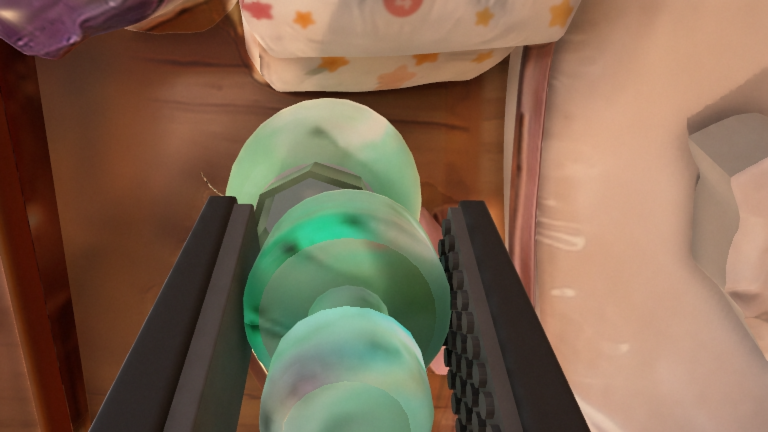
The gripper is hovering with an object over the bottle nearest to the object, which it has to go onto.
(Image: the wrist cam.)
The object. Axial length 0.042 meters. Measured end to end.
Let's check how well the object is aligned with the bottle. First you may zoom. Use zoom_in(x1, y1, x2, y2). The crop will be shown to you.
zoom_in(200, 2, 630, 432)
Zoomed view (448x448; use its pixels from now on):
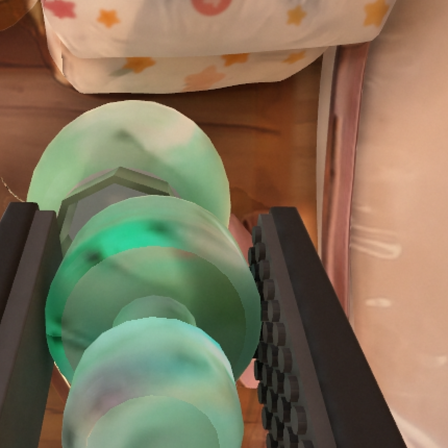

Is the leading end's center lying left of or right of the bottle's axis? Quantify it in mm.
8 mm right

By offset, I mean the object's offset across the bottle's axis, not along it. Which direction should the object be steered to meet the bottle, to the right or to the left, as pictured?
It should be steered to the left.

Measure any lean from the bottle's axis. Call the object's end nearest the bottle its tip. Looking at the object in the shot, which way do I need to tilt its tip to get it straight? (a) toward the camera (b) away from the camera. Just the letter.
b

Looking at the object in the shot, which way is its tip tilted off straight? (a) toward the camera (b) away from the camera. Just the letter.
a

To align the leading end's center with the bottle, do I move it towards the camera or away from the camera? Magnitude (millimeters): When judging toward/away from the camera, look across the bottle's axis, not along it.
4 mm towards

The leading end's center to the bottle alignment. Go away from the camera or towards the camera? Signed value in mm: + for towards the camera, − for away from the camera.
4

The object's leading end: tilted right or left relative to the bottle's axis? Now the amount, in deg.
1° left
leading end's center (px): x=155, y=282
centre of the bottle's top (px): x=120, y=247
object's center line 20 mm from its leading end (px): x=154, y=339
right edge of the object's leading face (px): x=243, y=294
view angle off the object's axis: 24°
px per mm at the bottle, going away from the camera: 5.0
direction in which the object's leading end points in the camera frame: [-0.07, -0.30, 0.95]
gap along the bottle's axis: 6 mm
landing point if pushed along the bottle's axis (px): x=155, y=271
